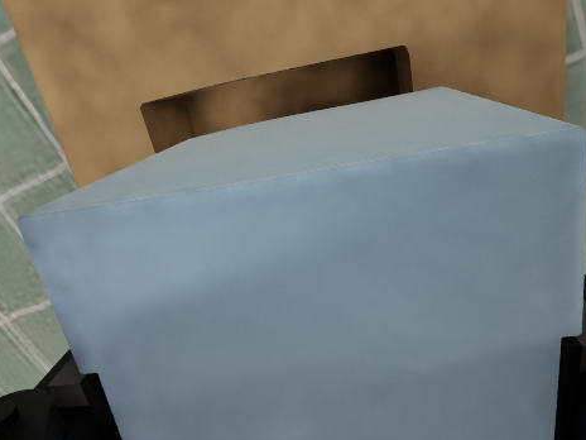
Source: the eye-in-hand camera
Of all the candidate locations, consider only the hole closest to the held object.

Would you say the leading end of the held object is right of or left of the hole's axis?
Right
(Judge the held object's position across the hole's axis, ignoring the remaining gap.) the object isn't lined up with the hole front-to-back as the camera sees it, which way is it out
back, away from the camera
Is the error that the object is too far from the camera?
Yes
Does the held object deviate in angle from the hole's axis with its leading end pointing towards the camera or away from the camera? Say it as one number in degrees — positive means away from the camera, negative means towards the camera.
1
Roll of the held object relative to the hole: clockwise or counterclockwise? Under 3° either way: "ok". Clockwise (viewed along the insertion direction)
ok
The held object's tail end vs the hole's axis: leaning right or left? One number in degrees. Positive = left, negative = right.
0
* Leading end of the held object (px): (333, 238)
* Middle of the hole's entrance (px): (296, 209)
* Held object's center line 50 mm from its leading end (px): (327, 336)
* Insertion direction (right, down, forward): [0.07, -0.39, 0.92]
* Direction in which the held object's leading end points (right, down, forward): [0.06, -0.37, 0.93]
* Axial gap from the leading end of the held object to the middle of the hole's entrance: 6.4 mm
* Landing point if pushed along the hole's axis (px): (334, 230)
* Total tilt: 1°
